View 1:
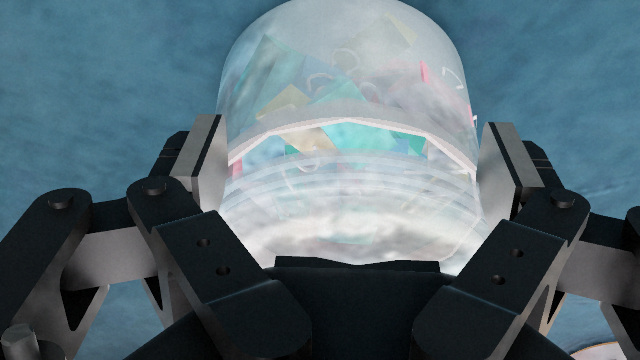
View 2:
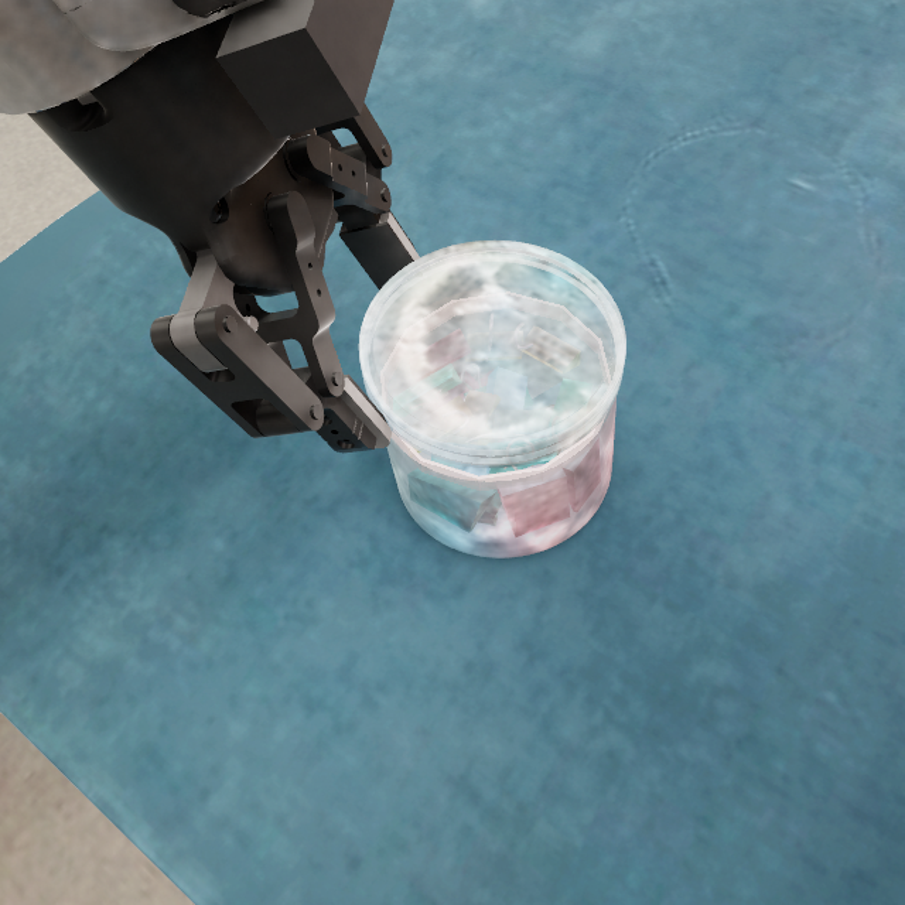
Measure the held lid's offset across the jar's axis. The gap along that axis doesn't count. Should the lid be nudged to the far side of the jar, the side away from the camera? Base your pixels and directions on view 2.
No

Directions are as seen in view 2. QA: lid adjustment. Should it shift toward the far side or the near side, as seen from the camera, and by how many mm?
Near side, 1 mm

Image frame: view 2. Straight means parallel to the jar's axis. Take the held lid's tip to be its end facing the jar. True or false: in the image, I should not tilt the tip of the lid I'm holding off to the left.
True
